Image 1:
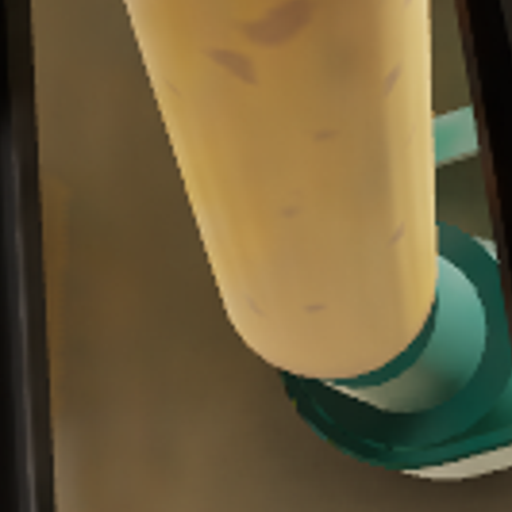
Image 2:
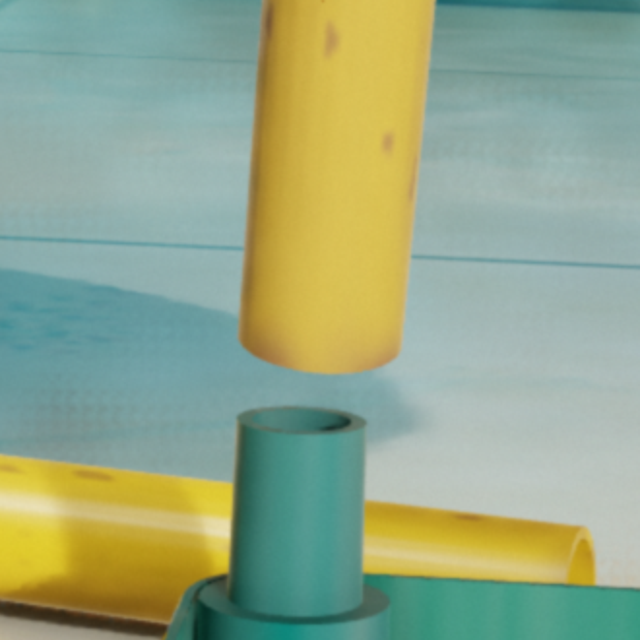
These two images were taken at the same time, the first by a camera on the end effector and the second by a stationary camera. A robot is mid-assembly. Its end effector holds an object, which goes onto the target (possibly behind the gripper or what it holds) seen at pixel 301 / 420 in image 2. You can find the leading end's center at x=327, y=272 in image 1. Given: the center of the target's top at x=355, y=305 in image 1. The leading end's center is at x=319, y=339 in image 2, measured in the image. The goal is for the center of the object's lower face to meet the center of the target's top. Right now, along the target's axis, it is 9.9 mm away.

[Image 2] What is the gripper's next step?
Swing the object's rear end 2.3 degrees left and 12.5 degrees farther from the camera, pivoting on its leading end. Move the object 2 mm left. Then guide it straight on.
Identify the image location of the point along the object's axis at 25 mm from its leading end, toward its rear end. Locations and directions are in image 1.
x=314, y=201
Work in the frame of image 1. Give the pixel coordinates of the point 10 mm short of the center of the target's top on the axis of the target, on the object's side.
x=330, y=292
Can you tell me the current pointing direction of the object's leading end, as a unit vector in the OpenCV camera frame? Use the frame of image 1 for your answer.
[0.14, 0.37, 0.92]
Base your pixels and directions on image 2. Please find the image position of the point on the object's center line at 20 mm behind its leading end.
x=333, y=181
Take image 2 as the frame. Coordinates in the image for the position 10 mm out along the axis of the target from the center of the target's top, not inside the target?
x=304, y=337
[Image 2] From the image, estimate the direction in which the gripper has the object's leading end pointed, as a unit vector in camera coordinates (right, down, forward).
[-0.09, 0.90, 0.43]
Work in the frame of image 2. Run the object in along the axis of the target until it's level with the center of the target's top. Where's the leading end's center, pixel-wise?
x=316, y=421
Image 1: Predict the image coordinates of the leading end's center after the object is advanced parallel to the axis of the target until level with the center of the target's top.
x=352, y=285
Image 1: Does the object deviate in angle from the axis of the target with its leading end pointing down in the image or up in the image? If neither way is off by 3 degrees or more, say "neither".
down
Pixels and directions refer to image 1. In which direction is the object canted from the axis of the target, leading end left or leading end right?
left
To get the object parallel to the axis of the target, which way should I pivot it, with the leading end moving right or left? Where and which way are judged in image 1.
right
